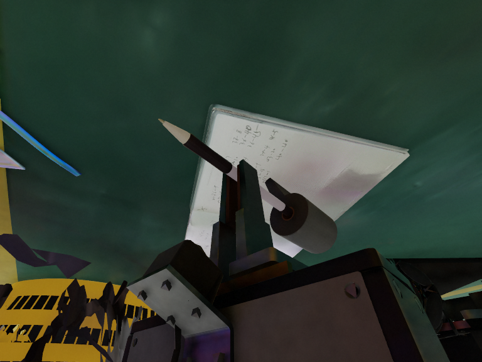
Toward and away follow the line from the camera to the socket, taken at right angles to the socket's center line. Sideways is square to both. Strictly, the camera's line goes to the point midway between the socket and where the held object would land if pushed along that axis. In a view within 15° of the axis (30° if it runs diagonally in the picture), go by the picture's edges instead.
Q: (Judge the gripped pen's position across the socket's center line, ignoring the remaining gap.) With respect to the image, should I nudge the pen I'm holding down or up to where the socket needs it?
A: down
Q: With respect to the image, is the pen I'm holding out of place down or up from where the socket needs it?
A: up
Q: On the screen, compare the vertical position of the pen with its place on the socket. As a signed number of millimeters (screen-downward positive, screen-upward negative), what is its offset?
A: -1.5 mm
